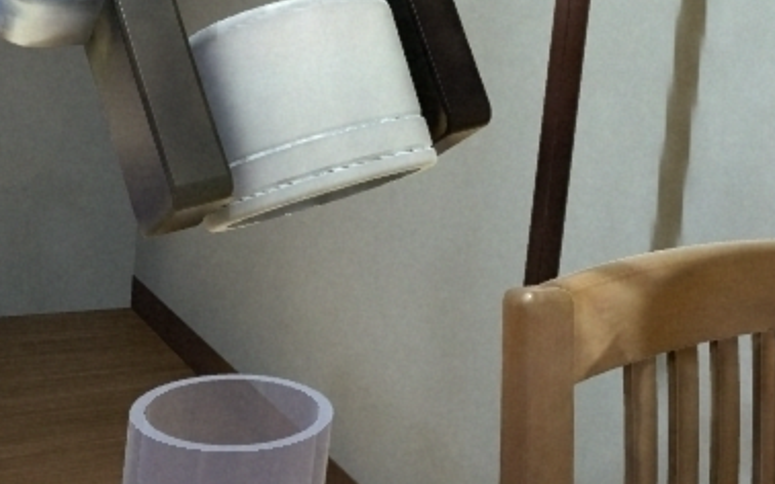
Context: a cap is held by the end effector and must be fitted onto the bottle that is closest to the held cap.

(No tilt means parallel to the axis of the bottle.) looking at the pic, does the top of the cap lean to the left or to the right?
left

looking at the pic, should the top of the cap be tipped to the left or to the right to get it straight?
right

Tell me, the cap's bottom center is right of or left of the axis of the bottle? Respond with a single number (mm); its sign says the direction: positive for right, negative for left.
9.4

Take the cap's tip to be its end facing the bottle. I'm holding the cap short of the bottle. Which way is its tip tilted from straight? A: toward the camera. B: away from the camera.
A

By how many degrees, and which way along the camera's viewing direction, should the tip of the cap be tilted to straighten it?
15° away from the camera

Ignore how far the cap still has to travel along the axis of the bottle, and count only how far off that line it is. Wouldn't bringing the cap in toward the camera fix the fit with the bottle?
Yes

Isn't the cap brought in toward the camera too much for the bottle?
No
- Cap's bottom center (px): (326, 198)
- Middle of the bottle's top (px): (235, 408)
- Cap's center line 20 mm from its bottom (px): (282, 55)
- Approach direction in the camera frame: [-0.11, 0.98, 0.14]

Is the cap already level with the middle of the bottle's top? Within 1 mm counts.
No
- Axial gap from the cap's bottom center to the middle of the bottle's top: 26.4 mm
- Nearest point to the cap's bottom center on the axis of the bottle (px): (250, 205)
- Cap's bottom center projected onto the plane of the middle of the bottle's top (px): (309, 388)
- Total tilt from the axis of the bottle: 26°
